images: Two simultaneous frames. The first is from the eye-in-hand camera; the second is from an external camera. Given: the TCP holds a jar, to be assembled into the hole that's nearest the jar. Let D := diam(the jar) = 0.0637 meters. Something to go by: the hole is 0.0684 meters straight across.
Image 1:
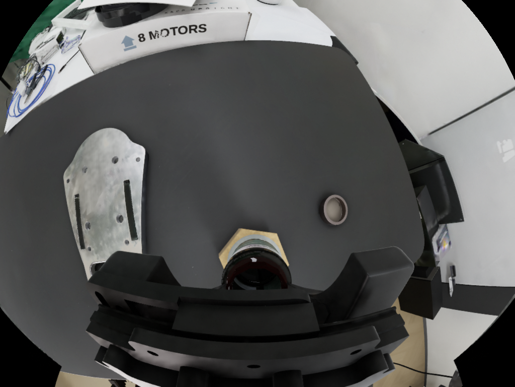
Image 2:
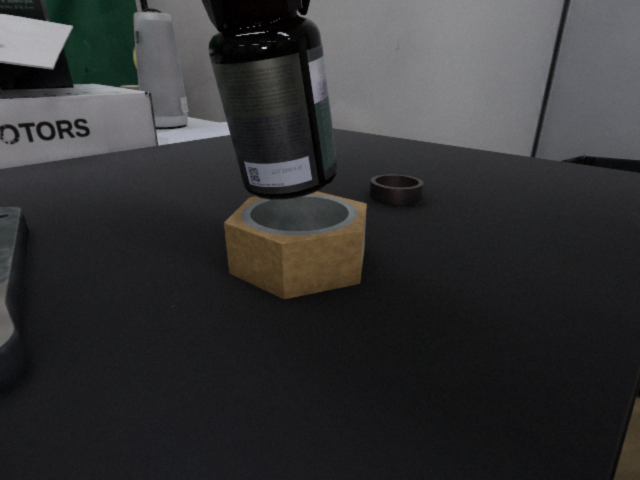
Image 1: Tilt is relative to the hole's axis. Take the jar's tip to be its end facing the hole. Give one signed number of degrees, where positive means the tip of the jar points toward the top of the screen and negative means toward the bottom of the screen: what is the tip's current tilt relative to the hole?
4
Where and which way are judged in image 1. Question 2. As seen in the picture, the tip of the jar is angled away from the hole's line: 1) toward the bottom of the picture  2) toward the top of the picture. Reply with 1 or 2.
2
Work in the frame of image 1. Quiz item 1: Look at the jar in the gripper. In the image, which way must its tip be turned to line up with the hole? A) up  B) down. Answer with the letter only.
B
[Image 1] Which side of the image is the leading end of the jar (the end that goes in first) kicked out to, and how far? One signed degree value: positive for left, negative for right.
-11°
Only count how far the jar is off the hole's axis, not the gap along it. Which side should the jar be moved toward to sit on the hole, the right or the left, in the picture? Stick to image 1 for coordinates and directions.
right
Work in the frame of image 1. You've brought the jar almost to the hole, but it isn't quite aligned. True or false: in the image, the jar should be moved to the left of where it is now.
False
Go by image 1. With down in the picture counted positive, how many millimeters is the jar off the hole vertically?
-3.6 mm
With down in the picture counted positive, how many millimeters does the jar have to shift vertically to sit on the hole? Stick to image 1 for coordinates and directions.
3.6 mm
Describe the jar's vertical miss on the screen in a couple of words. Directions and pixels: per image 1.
Too far up
